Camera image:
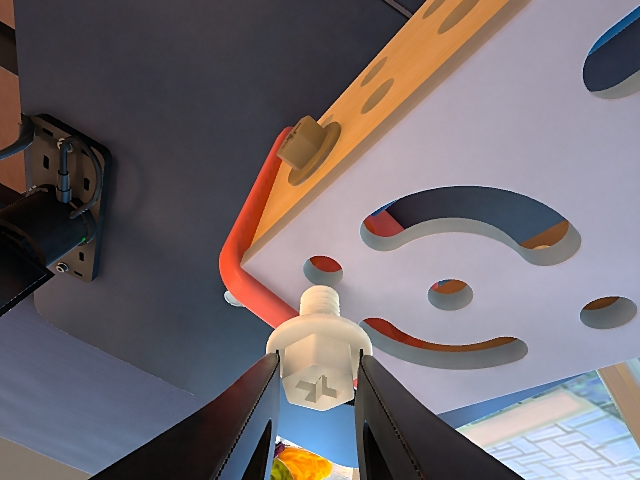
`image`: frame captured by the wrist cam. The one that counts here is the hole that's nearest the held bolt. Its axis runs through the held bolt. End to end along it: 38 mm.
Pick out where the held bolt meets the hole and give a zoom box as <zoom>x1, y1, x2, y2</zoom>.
<zoom>210, 210, 390, 390</zoom>
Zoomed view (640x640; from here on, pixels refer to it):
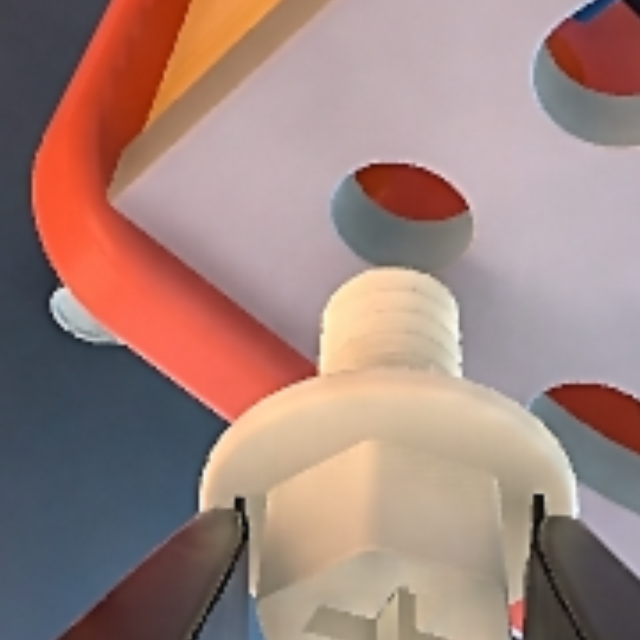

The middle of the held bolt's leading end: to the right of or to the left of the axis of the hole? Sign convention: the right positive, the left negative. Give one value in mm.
2

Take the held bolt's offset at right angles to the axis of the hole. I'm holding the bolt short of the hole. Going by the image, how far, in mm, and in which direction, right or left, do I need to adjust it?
2 mm, left

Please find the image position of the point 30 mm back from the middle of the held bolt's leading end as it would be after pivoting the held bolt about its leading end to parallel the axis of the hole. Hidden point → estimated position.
[326, 550]

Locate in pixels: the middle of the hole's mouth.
[401, 220]

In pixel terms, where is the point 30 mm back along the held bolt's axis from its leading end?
[392, 547]

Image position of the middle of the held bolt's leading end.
[394, 305]

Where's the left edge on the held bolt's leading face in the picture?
[335, 295]

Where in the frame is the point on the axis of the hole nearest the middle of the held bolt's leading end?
[391, 255]

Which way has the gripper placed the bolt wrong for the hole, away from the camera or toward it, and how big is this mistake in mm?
Away from the camera, 7 mm.

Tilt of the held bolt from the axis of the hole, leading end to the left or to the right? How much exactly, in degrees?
Left, 10°

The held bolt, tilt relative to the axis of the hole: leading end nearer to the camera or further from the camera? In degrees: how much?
Further, 5°

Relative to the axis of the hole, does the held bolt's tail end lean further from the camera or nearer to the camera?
Nearer

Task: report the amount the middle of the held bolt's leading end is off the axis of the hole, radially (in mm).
7 mm
